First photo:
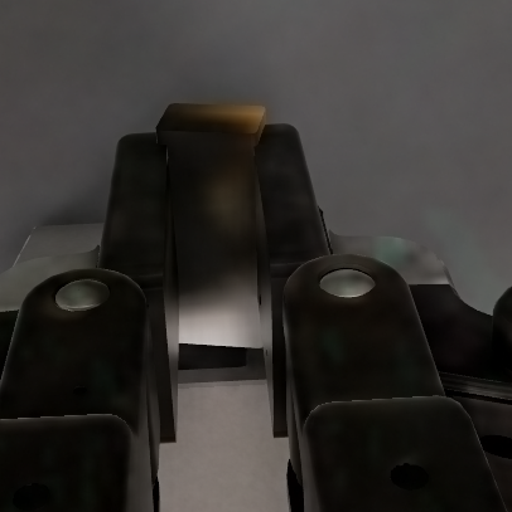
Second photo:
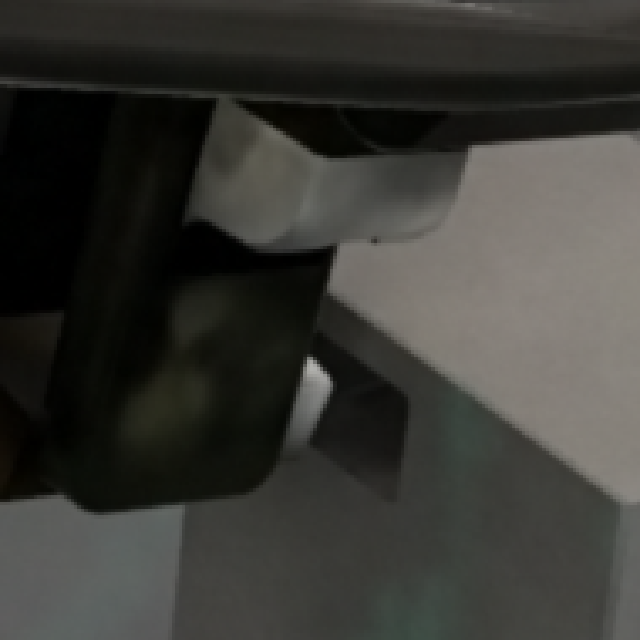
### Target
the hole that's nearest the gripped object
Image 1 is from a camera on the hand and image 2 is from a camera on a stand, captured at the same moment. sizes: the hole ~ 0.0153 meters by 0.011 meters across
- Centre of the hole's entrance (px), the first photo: (194, 352)
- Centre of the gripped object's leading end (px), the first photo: (222, 327)
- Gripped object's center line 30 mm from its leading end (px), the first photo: (213, 130)
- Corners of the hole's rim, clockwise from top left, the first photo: (143, 338), (246, 333), (248, 366), (137, 372)
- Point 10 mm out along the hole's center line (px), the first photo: (190, 285)
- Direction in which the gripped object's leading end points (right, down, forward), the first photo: [0.04, 0.94, 0.35]
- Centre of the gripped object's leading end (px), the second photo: (271, 375)
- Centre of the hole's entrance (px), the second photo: (344, 410)
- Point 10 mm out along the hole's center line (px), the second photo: (250, 442)
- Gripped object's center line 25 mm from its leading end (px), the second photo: (35, 404)
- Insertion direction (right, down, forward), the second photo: [0.69, -0.29, 0.66]
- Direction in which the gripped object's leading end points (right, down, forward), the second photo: [0.66, -0.12, 0.74]
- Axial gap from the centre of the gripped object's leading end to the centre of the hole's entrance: 4.7 mm
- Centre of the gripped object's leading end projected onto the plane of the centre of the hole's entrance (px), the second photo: (315, 360)
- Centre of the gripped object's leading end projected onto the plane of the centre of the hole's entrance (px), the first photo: (223, 358)

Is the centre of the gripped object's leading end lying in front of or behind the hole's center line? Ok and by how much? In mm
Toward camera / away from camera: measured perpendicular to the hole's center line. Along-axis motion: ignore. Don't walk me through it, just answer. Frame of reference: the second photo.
Behind, 1.6 mm

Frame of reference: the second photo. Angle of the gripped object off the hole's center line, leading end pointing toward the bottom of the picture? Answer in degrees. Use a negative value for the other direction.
9

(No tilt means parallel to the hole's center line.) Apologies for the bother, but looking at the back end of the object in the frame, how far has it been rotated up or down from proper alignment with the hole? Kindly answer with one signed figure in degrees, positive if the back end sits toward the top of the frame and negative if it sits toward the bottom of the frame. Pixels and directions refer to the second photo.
+9°

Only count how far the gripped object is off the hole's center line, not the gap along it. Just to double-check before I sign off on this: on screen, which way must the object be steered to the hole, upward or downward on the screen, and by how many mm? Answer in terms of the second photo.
Downward, 4.7 mm

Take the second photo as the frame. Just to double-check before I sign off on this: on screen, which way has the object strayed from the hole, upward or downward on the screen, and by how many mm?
Upward, 4.7 mm

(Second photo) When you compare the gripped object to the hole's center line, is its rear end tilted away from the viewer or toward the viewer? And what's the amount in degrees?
Toward, 7 degrees

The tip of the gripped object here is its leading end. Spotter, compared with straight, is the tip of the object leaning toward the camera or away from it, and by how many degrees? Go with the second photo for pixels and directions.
Away from the camera, 7°

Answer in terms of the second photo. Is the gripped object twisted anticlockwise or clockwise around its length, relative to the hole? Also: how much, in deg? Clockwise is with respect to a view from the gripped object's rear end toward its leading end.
Clockwise, 10 degrees

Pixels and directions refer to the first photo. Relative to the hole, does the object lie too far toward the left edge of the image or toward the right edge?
It lies too far toward the right edge.

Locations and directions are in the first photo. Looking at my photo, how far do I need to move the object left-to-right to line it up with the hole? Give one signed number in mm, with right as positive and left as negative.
-4.1 mm
